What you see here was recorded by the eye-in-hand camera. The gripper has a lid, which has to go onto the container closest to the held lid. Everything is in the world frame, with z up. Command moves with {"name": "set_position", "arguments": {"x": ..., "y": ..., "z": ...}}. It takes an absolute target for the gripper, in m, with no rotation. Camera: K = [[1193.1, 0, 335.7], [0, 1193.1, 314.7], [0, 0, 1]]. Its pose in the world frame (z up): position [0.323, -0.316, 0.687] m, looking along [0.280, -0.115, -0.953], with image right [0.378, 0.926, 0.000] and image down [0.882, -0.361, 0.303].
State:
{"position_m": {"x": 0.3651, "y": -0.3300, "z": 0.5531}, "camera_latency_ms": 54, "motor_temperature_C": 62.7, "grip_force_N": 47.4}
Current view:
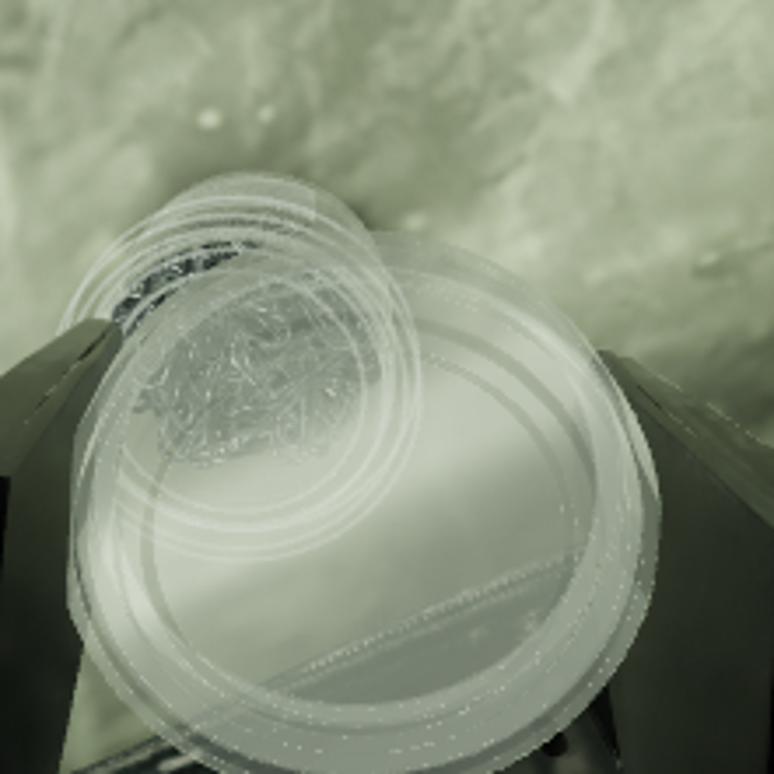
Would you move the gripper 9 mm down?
{"name": "set_position", "arguments": {"x": 0.3651, "y": -0.3300, "z": 0.5441}}
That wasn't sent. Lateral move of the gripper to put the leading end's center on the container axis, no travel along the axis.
{"name": "set_position", "arguments": {"x": 0.3698, "y": -0.3514, "z": 0.5531}}
